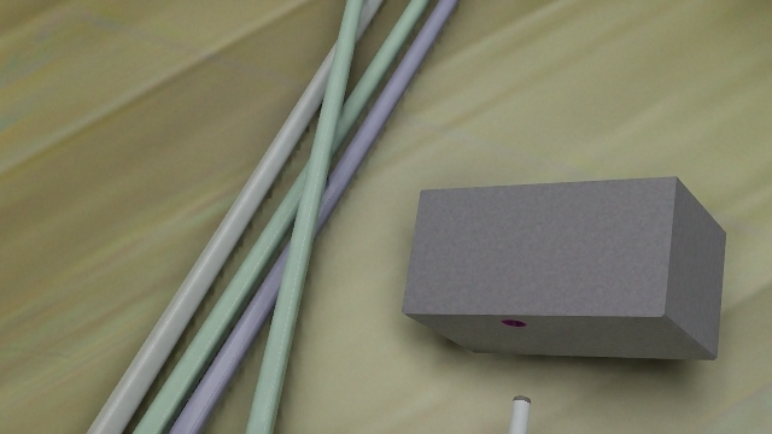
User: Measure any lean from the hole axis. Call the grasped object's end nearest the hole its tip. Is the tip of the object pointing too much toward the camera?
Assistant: No
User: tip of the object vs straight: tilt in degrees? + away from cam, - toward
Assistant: +11°
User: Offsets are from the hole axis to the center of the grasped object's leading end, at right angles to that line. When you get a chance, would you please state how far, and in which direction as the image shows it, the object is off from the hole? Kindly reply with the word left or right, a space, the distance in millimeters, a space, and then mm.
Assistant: right 4.0 mm
